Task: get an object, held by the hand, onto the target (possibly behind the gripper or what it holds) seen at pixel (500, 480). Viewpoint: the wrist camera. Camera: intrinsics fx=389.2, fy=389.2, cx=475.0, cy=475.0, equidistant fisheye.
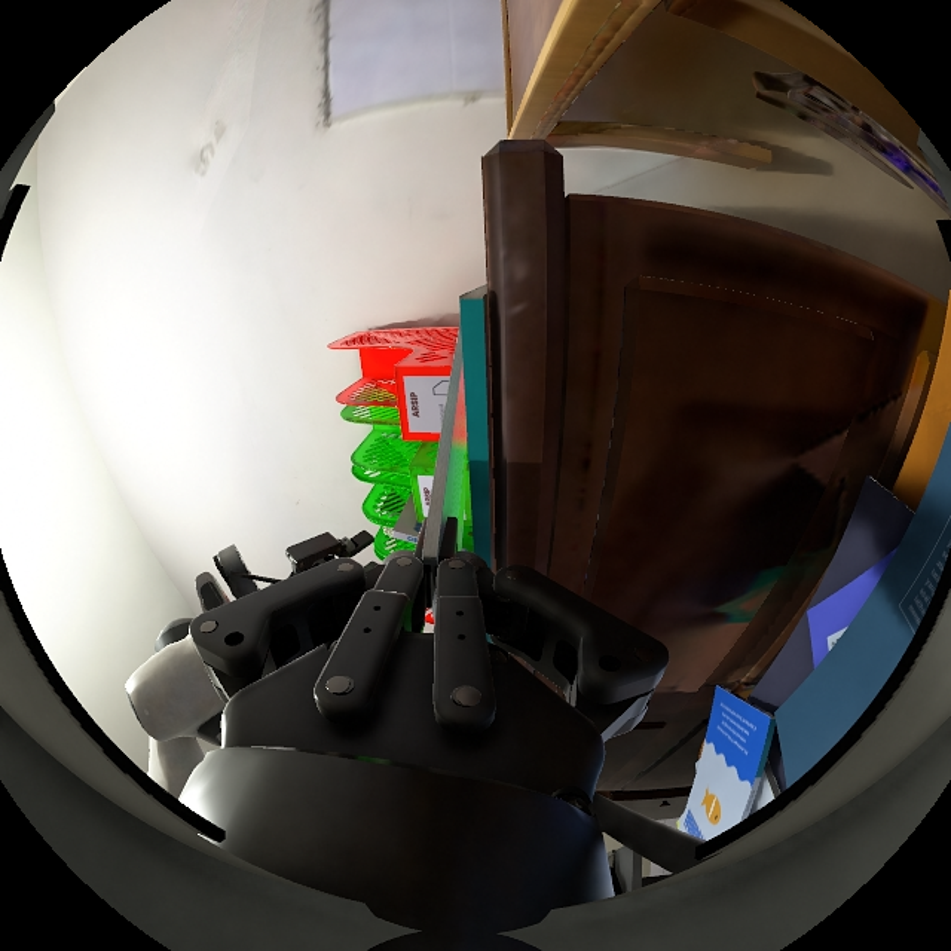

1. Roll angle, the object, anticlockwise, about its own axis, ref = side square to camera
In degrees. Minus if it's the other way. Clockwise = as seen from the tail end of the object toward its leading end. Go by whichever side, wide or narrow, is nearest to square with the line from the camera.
+33
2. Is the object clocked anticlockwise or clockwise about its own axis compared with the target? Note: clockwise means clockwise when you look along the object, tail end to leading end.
clockwise
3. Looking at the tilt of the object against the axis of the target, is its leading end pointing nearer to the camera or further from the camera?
further
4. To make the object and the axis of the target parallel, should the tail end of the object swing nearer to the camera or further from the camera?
further
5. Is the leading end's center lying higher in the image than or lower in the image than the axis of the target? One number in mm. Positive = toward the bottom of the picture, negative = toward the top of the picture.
+27.5
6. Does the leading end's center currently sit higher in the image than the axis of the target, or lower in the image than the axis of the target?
lower
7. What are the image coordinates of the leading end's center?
[458, 517]
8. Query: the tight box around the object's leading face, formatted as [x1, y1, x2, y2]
[437, 310, 470, 672]
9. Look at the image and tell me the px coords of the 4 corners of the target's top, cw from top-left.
[458, 294], [512, 272], [512, 535], [482, 699]
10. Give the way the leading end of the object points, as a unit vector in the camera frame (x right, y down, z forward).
[1.00, 0.06, -0.01]
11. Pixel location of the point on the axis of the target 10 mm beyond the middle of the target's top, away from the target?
[486, 479]
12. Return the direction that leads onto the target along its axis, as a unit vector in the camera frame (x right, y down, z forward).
[0.98, 0.06, -0.17]
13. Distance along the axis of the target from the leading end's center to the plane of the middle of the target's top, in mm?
26.1 mm
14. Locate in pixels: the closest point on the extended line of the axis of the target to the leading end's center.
[464, 477]
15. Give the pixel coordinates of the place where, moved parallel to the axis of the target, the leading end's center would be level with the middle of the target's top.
[496, 520]
